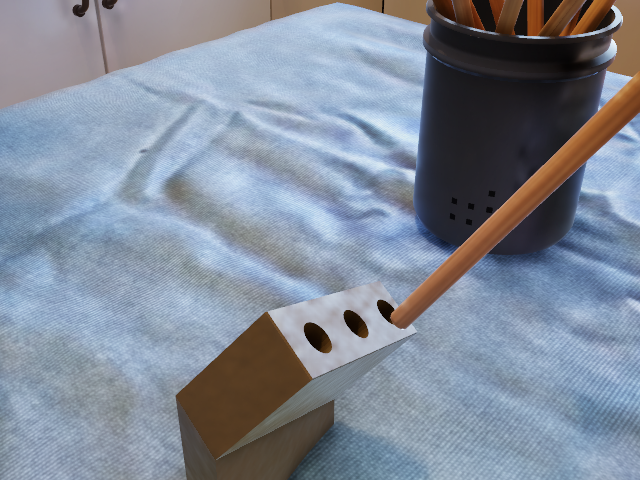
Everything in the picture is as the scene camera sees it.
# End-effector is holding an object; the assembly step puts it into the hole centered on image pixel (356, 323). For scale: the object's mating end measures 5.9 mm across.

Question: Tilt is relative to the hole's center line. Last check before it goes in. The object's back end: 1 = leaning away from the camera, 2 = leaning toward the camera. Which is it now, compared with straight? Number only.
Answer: 1
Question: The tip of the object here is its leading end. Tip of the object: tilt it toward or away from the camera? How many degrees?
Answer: Away, 8°
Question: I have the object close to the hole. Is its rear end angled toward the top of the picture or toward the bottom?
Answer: Top
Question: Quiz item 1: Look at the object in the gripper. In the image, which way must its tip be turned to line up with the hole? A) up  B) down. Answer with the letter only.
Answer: A
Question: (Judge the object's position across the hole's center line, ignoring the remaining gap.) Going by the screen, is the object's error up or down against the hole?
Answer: The error is down on the screen.
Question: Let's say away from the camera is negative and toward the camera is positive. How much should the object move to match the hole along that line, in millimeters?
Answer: -4.7 mm
